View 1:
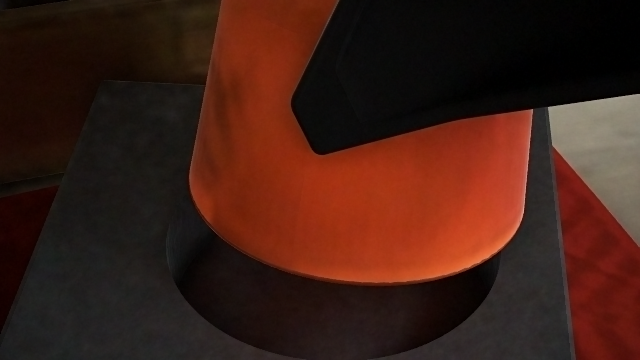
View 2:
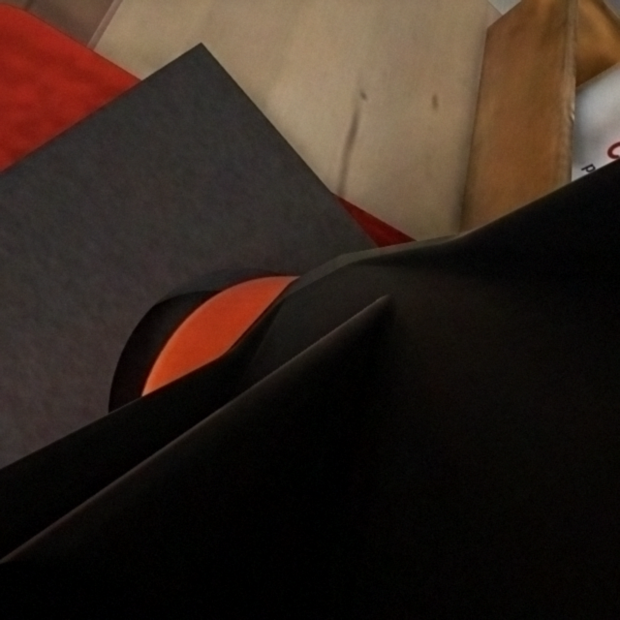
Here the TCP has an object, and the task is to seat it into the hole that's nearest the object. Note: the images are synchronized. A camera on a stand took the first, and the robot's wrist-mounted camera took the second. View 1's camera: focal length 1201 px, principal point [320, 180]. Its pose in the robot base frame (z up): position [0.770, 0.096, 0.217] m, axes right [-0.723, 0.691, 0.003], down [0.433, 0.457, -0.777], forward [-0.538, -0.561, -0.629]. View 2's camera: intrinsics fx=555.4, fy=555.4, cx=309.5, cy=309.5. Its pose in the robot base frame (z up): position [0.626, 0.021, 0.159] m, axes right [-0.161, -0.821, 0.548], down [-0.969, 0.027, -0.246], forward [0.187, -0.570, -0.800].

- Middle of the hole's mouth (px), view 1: [333, 236]
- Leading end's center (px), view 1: [356, 183]
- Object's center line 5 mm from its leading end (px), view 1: [358, 164]
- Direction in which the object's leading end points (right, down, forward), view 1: [-0.06, 0.84, 0.54]
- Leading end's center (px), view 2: [295, 437]
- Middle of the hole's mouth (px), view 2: [266, 412]
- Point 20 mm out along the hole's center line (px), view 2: [311, 403]
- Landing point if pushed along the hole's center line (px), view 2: [269, 440]
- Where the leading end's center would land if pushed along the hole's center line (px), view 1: [355, 224]

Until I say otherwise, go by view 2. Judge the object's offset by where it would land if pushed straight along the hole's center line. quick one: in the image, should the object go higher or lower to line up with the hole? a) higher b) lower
a

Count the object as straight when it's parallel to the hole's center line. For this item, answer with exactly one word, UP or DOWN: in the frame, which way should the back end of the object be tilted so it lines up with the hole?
UP

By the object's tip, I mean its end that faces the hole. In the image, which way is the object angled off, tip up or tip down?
Tip up

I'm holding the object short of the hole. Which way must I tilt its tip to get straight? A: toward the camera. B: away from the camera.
B

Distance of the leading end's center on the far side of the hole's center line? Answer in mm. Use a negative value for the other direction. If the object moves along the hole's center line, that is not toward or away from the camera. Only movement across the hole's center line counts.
-0.2

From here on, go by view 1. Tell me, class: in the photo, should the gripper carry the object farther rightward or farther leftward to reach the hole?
It should carry it farther leftward.
